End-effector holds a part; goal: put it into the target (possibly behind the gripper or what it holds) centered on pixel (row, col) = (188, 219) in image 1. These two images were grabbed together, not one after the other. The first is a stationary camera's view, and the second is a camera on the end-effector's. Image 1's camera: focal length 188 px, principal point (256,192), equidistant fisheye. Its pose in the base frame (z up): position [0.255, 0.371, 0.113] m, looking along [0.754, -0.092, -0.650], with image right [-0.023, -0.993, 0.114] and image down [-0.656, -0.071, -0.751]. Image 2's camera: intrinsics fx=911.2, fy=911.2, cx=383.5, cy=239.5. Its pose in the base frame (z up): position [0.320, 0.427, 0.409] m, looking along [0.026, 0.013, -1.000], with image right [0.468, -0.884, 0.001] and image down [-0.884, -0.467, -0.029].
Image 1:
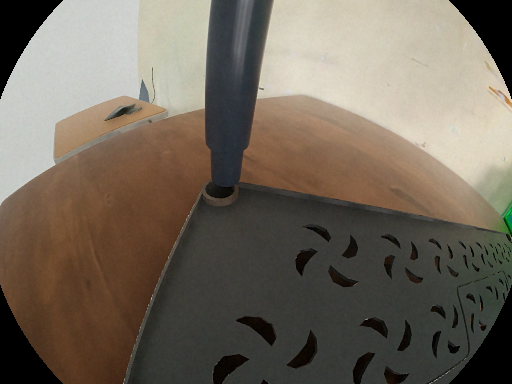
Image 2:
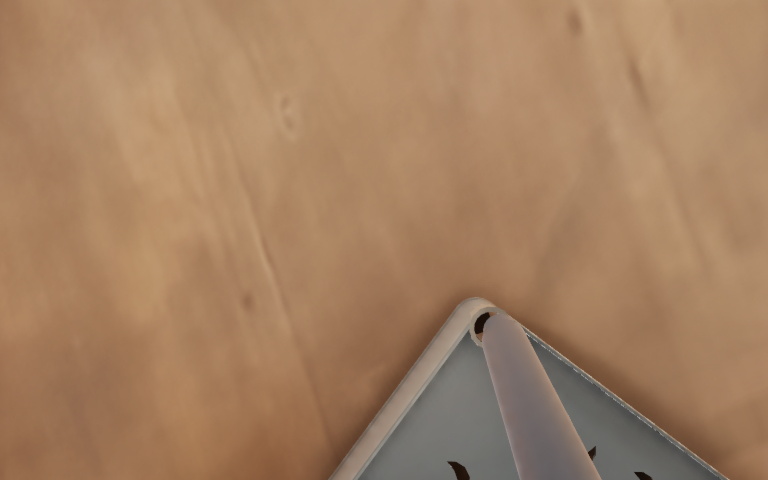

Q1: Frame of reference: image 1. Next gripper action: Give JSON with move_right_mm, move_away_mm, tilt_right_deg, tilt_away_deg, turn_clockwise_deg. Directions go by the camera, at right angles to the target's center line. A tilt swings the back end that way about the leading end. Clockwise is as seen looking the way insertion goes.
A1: {"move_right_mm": -2.5, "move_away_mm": -0.6, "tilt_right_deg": -1, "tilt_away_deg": 8, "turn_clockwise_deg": 0}
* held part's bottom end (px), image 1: (225,175)
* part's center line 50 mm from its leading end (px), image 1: (235,49)
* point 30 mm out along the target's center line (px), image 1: (220,123)
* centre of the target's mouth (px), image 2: (491,328)
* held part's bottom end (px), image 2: (500,330)
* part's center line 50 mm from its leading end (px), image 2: (513,363)
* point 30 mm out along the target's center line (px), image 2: (501,333)
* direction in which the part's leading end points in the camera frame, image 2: [0.04, -0.11, 0.99]
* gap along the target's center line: 6.4 mm
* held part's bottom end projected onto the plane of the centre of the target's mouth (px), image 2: (497,329)
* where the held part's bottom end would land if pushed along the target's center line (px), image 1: (225,187)
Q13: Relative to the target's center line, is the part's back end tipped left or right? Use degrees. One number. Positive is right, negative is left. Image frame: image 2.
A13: -2
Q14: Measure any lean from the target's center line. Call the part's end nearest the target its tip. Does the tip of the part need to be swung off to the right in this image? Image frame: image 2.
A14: No.
